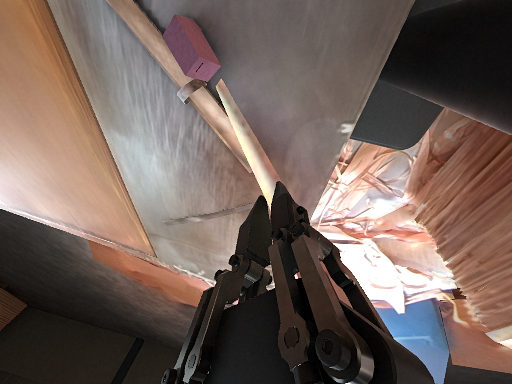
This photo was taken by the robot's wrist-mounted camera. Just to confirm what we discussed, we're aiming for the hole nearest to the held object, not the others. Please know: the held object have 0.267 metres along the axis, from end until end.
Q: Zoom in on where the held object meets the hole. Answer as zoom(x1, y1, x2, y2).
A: zoom(170, 30, 270, 130)
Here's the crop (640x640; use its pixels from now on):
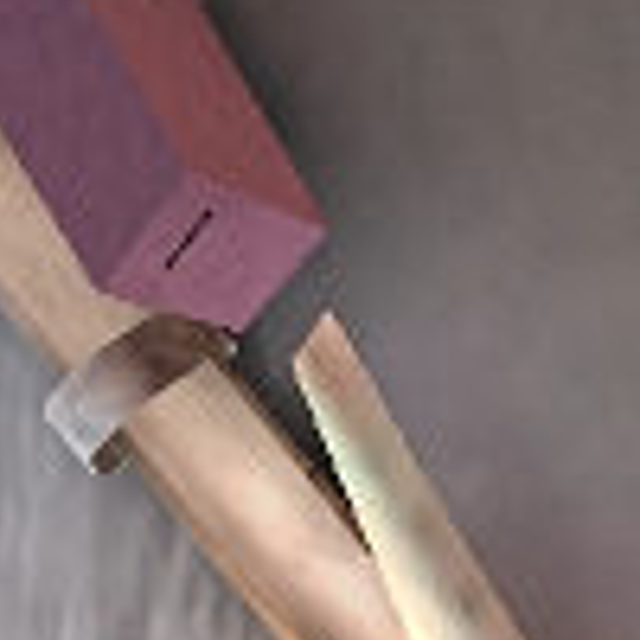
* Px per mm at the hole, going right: 5.5
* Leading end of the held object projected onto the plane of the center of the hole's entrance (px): (245, 224)
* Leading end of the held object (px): (310, 337)
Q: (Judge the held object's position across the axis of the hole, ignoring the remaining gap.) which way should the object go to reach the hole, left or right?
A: left
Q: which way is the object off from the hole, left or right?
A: right
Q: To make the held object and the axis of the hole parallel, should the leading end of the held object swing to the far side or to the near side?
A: Near side
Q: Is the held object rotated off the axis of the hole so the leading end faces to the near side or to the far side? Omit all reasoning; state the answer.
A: Far side
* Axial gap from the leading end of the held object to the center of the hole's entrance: 24 mm
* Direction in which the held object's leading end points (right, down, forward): [-0.37, -0.82, 0.44]
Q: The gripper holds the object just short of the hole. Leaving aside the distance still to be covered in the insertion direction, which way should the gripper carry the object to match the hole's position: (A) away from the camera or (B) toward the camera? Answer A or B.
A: B
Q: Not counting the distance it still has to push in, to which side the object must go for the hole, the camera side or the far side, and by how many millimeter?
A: To the camera side, 5 mm.
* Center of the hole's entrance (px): (186, 241)
